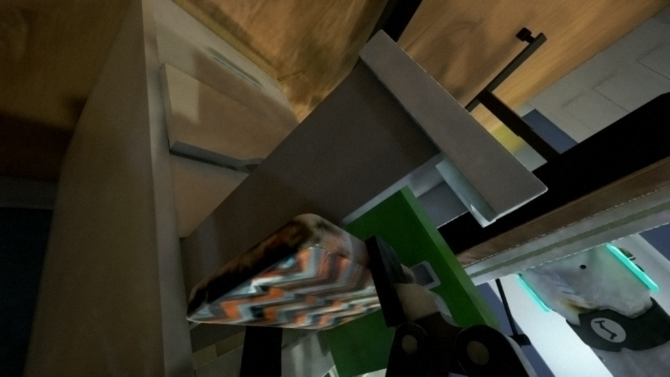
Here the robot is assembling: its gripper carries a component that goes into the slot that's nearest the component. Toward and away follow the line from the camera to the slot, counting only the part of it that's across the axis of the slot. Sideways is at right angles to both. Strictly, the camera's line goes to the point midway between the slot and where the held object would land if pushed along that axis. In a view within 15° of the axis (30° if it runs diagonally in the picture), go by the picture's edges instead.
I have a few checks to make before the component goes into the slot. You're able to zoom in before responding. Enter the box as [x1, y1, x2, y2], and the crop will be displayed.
[170, 37, 510, 377]
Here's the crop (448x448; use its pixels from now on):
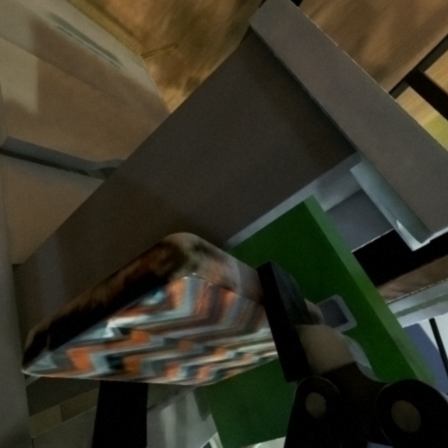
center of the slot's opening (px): x=284, y=337
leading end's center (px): x=261, y=348
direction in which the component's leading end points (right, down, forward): [0.60, 0.46, 0.65]
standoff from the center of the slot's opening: 28.5 mm
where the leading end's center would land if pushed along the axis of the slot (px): x=284, y=334
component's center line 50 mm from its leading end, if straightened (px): x=199, y=386

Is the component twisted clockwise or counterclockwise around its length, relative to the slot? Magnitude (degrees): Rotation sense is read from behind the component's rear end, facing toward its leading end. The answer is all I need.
0°

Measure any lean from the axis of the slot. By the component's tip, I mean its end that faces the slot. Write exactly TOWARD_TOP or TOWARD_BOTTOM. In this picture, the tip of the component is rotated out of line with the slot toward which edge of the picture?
TOWARD_BOTTOM

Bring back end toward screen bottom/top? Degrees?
Toward screen bottom, 19°
